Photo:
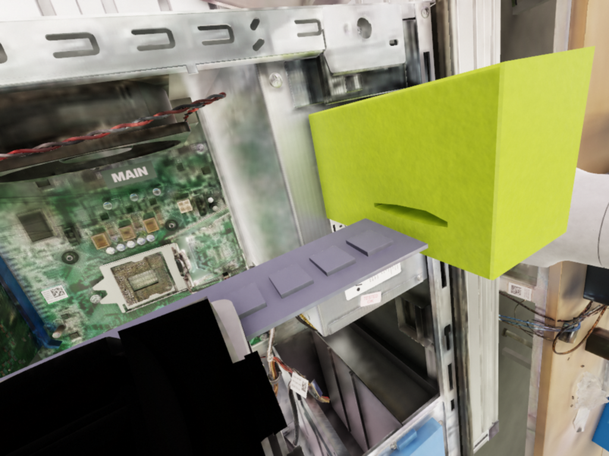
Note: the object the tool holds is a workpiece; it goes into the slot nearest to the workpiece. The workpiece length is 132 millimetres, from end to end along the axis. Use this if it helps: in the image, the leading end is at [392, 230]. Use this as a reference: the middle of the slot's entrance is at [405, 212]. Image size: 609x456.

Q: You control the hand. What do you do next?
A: Swing the workpiece's back end 5.5 degrees towards the camera, pivoting on its leading end. Shift the workpiece 4 mm up in the image and 3 mm towards the camera. Then slide it straight in.
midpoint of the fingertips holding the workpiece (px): [198, 362]
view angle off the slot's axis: 48.1 degrees
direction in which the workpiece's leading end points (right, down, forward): [0.89, -0.37, 0.28]
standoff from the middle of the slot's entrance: 6 mm
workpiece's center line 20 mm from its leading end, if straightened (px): [342, 253]
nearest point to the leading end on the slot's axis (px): [392, 218]
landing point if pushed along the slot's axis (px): [404, 225]
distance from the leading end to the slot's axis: 5 mm
